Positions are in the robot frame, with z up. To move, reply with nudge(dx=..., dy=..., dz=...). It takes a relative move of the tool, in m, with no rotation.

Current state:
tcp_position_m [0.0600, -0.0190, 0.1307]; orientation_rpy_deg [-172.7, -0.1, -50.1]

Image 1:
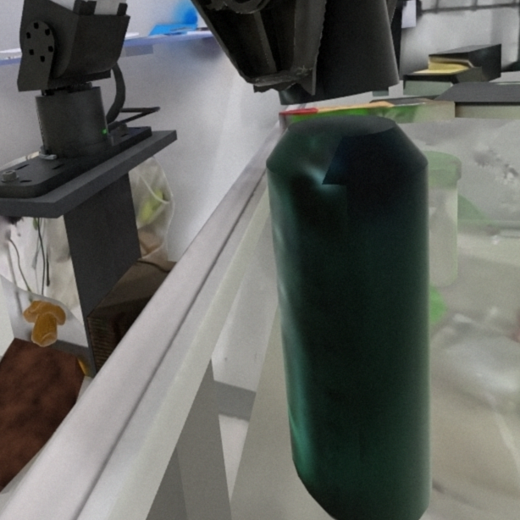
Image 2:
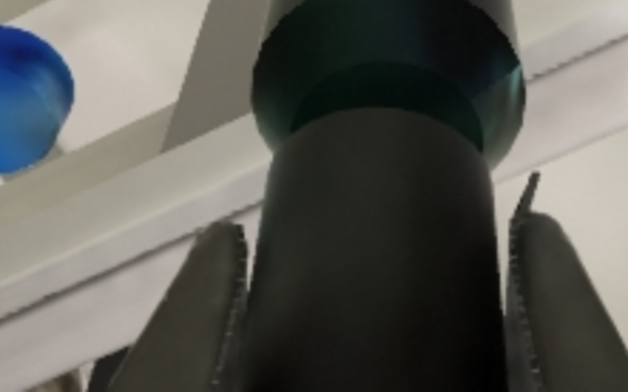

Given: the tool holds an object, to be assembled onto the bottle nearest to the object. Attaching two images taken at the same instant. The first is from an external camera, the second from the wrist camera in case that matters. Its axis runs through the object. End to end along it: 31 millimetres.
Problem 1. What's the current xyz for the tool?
[0.0600, -0.0190, 0.1307]
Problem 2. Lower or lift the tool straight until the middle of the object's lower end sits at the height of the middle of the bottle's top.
nudge(dx=0.0000, dy=0.0000, dz=-0.0058)
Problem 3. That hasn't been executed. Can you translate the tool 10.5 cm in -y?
nudge(dx=0.0000, dy=-0.1050, dz=0.0000)
